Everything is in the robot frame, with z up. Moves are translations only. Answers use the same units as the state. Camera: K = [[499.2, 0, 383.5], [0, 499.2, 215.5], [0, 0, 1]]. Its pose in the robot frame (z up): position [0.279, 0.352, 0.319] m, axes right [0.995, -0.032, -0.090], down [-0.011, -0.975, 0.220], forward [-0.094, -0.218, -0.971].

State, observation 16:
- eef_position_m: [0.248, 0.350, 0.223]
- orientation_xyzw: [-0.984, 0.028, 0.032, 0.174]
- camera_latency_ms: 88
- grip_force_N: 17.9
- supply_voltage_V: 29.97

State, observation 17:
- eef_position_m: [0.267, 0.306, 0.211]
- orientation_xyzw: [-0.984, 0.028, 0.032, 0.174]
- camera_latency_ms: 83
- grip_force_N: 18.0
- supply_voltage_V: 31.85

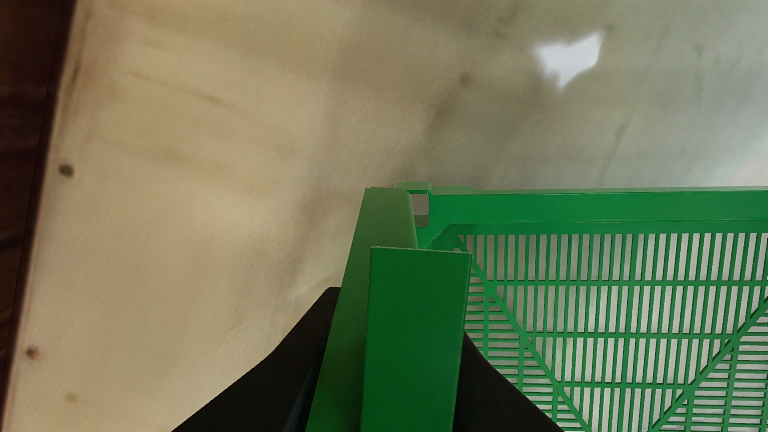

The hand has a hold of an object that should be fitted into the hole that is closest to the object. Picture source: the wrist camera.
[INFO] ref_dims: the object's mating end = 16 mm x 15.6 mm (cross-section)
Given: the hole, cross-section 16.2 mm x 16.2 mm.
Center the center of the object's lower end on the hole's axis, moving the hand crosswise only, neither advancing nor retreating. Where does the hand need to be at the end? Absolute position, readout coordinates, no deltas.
[0.277, 0.301, 0.211]
